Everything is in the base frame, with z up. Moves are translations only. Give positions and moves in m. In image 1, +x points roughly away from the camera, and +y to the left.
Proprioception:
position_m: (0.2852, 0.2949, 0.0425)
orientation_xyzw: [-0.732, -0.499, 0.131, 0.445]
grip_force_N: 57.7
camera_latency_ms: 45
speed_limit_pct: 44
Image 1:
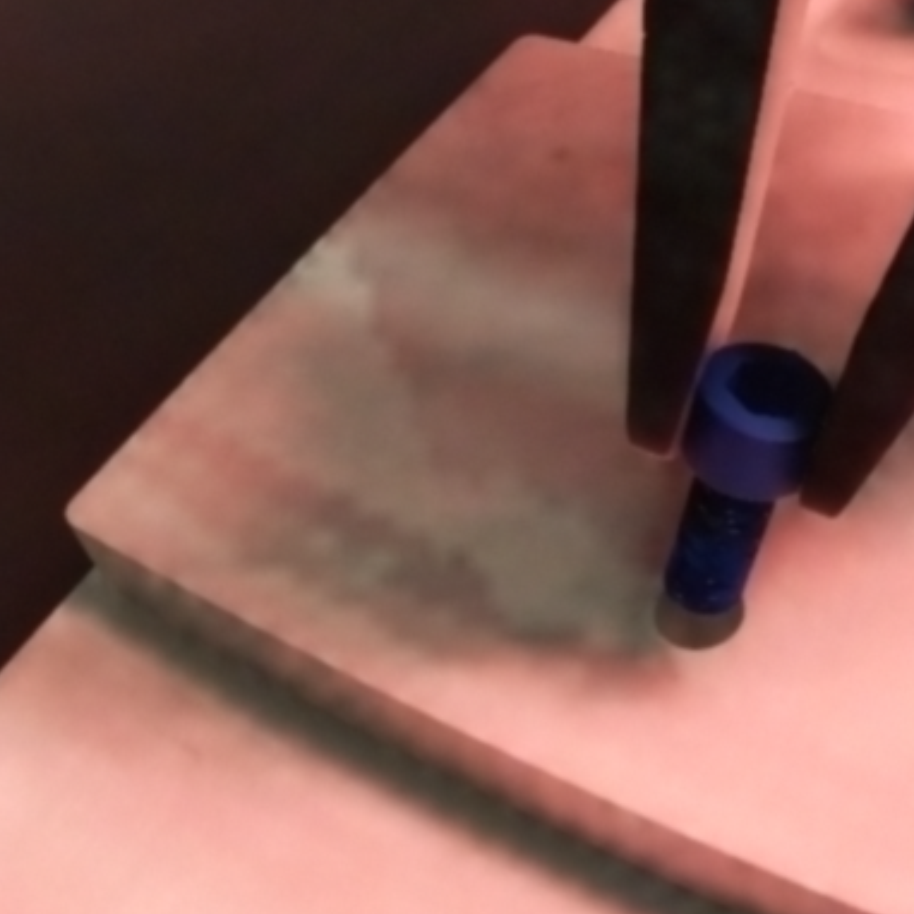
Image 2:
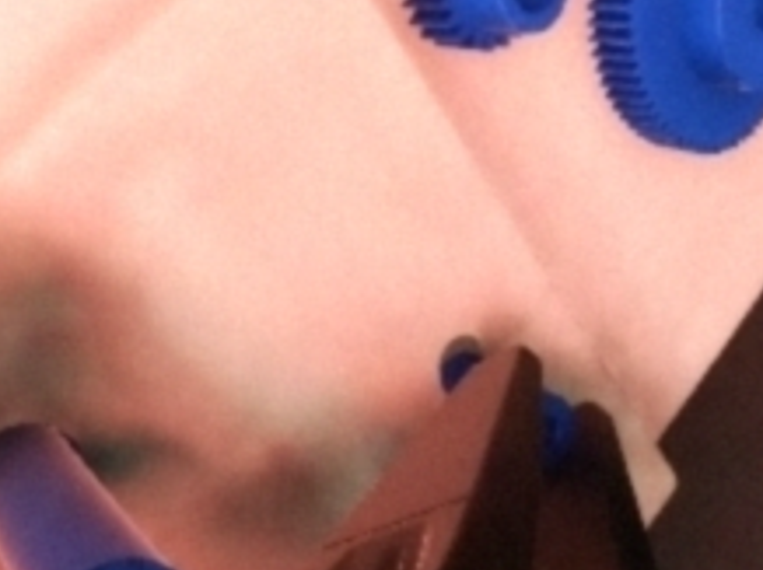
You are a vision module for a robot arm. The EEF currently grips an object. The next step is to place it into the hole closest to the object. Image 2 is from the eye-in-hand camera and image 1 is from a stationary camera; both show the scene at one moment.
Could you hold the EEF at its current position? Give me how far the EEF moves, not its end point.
(0.0000, 0.0000, 0.0000)
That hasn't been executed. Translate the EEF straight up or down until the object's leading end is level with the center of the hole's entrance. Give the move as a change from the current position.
(0.0000, 0.0000, -0.0018)
